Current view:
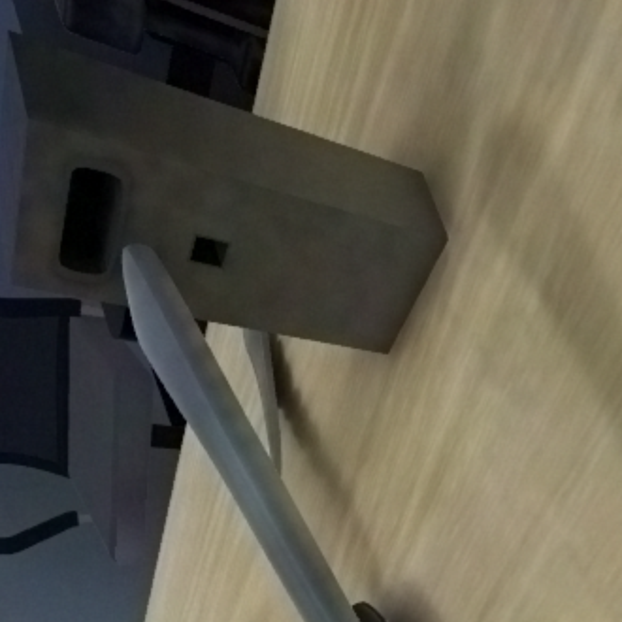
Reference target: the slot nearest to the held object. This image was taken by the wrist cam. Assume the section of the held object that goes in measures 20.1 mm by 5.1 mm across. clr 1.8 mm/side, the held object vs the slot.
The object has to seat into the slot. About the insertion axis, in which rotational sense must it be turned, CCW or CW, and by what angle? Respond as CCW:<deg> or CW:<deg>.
CW:13
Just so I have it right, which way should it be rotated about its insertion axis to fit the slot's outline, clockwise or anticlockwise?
Clockwise
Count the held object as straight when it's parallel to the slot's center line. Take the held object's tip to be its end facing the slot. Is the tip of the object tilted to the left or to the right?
The tip is tilted to the left.
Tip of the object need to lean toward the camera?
Yes
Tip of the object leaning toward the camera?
No
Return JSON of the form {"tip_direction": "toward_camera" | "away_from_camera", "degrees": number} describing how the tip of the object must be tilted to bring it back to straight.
{"tip_direction": "toward_camera", "degrees": 7}
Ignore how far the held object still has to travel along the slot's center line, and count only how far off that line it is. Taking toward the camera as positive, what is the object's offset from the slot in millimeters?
4 mm
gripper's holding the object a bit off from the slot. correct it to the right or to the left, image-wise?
to the left
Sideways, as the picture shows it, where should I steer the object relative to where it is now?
Further left
